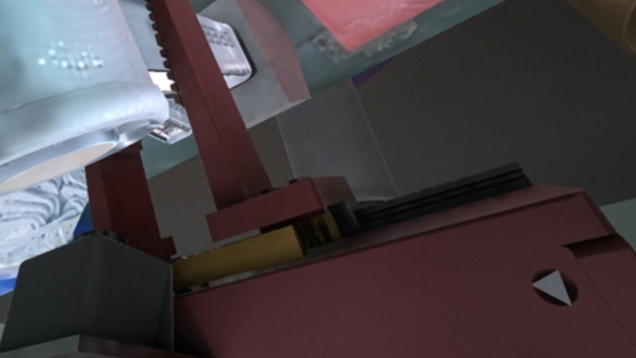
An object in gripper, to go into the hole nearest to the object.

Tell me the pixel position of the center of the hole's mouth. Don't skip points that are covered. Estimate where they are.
(223, 60)
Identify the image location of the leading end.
(217, 61)
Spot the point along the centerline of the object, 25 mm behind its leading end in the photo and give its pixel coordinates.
(196, 58)
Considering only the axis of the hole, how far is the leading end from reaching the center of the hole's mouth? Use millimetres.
11.4 mm
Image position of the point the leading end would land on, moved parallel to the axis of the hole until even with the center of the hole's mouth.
(226, 61)
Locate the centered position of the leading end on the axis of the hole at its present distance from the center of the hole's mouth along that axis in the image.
(213, 60)
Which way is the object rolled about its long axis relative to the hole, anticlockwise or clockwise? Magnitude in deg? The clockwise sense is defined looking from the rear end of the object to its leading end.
1° clockwise
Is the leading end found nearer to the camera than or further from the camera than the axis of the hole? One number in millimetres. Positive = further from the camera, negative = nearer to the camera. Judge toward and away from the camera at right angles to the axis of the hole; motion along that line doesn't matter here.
-2.3
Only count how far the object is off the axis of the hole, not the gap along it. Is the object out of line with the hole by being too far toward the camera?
Yes
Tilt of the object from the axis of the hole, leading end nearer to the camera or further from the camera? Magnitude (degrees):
4° further
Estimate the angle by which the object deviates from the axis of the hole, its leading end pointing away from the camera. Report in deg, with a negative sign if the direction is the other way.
4
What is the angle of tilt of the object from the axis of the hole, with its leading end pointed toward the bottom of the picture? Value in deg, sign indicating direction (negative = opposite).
2
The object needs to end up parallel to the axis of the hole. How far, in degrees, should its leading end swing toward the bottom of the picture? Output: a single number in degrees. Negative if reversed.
-2
